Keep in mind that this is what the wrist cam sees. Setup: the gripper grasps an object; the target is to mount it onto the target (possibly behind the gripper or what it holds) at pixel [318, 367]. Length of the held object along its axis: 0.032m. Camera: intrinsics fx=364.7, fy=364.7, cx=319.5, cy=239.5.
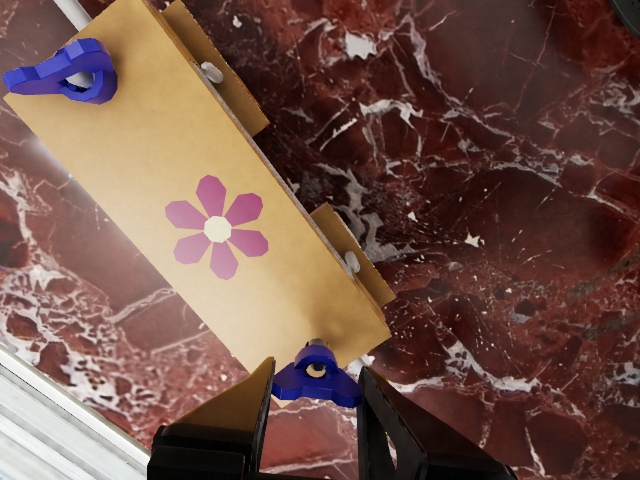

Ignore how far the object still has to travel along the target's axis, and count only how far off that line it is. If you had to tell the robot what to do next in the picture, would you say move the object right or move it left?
I'd say move it right.
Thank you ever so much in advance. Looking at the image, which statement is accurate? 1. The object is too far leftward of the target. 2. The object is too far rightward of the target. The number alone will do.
1
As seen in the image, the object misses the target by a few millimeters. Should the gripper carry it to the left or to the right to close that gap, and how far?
To the right, 1.5 mm
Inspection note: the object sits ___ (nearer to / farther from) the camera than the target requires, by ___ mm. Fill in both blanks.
Nearer to, 2.7 mm
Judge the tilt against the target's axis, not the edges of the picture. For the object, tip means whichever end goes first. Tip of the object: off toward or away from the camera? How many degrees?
Away, 9°
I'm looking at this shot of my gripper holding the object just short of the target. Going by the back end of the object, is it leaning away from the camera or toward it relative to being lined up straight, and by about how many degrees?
Toward the camera, 9°
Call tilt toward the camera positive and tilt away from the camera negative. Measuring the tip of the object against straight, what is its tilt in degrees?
-9°
